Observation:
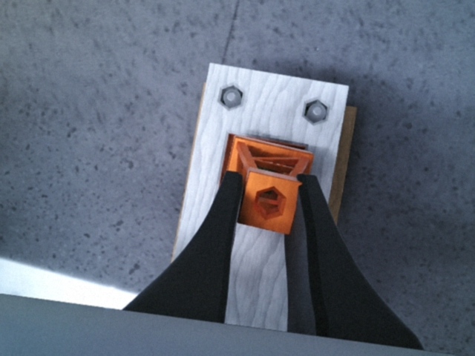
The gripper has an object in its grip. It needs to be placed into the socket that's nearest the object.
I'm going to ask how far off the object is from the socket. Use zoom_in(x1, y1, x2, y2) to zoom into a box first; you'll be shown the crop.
zoom_in(160, 70, 360, 270)
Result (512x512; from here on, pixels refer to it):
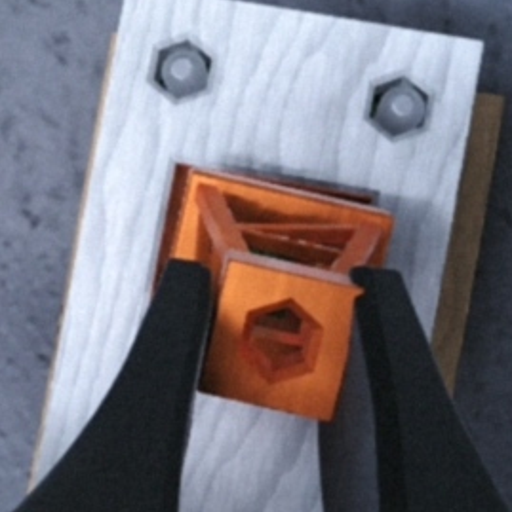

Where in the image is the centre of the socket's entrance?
(255, 276)

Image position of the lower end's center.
(266, 284)

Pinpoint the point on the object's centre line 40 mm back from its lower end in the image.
(280, 339)

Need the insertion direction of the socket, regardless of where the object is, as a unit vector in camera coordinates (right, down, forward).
[0.06, 0.04, 1.00]

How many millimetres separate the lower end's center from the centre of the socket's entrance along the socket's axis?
Unclear when looking along the axis: probably 1 to 23 mm. A side view would settle it.

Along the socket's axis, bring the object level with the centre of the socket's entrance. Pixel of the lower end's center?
(266, 285)

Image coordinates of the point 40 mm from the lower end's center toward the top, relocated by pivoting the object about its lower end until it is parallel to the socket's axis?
(261, 272)

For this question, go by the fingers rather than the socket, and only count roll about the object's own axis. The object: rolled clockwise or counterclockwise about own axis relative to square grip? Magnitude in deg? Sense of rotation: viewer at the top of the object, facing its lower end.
Clockwise, 6.4°

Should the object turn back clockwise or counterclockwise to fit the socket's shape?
counterclockwise

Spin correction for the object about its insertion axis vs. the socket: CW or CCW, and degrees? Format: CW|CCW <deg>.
CCW 2.9

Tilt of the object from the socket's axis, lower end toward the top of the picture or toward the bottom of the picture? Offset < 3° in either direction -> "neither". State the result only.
Up

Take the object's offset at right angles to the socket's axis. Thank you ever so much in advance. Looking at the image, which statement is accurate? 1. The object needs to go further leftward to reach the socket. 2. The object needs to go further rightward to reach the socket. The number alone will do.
1

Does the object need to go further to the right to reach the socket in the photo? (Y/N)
N

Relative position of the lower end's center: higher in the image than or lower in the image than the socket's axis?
Lower

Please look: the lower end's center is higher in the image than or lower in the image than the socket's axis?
Lower
